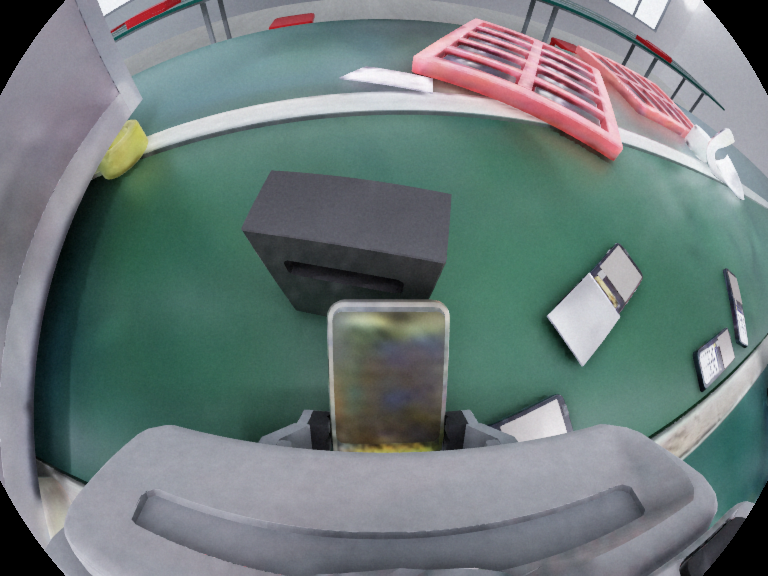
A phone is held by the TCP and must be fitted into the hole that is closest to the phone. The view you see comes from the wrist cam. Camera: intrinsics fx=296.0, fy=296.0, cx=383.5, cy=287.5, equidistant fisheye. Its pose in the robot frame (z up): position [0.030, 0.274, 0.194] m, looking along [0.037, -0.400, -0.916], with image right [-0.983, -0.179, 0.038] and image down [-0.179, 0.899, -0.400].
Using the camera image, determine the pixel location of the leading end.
(388, 299)

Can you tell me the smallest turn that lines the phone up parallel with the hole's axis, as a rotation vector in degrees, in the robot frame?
[24, 0, -10]

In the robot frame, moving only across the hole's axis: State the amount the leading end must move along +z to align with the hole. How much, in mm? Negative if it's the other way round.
-1.0

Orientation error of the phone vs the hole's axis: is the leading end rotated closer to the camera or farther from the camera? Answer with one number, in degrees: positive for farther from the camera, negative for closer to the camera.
-23

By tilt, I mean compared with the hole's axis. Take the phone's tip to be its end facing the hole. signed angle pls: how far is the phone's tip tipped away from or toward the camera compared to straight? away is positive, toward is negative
-23°

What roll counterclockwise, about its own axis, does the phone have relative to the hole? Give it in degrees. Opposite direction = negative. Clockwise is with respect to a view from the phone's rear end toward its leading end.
-3

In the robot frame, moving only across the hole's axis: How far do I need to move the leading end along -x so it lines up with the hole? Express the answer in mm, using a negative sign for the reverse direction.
-23.8

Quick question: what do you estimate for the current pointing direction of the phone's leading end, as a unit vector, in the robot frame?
[0.17, -0.90, 0.41]

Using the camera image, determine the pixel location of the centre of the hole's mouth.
(342, 277)

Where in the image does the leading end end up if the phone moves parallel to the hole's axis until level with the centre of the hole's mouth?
(391, 285)

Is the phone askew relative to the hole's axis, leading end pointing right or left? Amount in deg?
13 deg left

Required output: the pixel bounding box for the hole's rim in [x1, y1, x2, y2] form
[281, 259, 405, 294]

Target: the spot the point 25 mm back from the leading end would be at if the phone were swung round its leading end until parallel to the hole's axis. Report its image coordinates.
(378, 352)

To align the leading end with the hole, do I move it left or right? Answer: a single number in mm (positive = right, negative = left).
-23.5

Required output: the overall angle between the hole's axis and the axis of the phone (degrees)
26
